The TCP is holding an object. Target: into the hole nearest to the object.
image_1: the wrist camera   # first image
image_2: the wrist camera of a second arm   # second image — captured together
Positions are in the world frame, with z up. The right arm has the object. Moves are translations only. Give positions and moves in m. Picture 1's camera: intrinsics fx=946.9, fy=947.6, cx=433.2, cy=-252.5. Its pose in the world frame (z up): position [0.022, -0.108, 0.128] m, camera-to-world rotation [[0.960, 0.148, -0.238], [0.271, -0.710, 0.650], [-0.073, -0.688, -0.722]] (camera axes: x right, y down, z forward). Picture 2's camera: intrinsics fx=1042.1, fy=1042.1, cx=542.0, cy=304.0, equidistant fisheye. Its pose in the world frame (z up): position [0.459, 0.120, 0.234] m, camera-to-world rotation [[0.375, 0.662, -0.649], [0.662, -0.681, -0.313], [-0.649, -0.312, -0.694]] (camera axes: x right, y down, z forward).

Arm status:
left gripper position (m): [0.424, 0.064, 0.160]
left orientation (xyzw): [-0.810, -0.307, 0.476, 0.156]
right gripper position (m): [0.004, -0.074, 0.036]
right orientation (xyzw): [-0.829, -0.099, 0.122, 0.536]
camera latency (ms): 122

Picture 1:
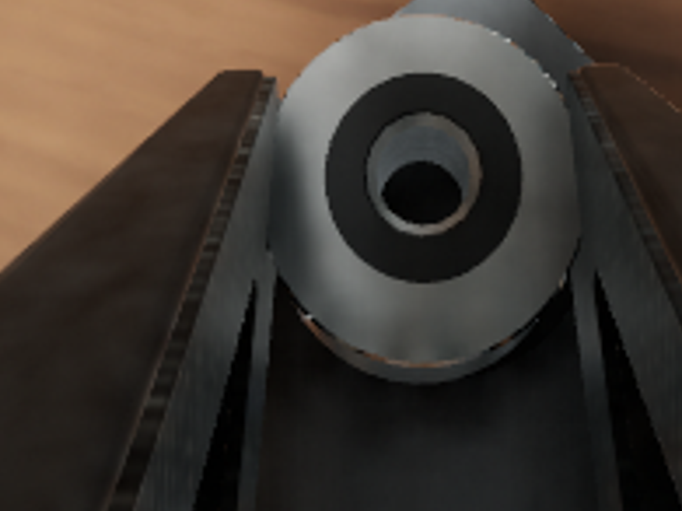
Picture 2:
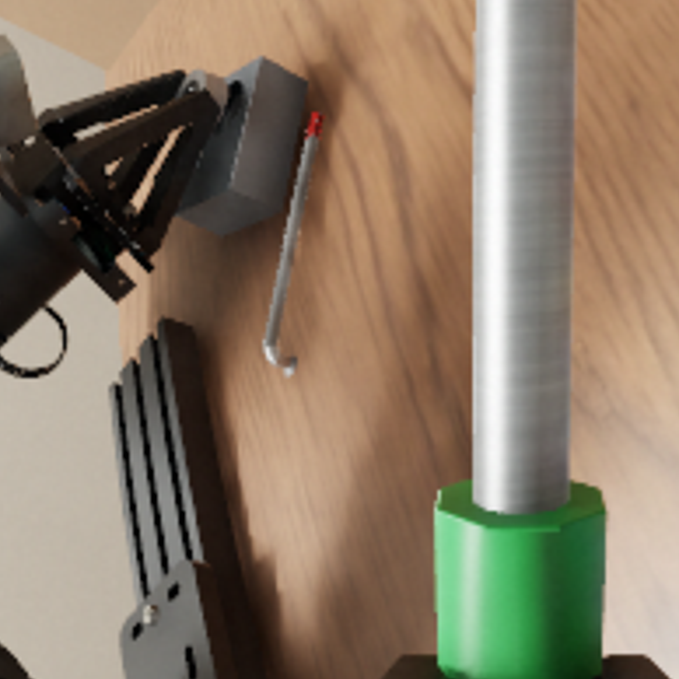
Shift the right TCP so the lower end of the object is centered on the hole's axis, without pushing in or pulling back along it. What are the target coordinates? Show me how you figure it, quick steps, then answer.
Now at [0.004, -0.074, 0.036]
Move by [0.002, 0.003, 0.000]
x: 0.004 + 0.002 = 0.006
y: -0.074 + 0.003 = -0.071
z: 0.036 + 0.000 = 0.036
=> [0.006, -0.071, 0.036]
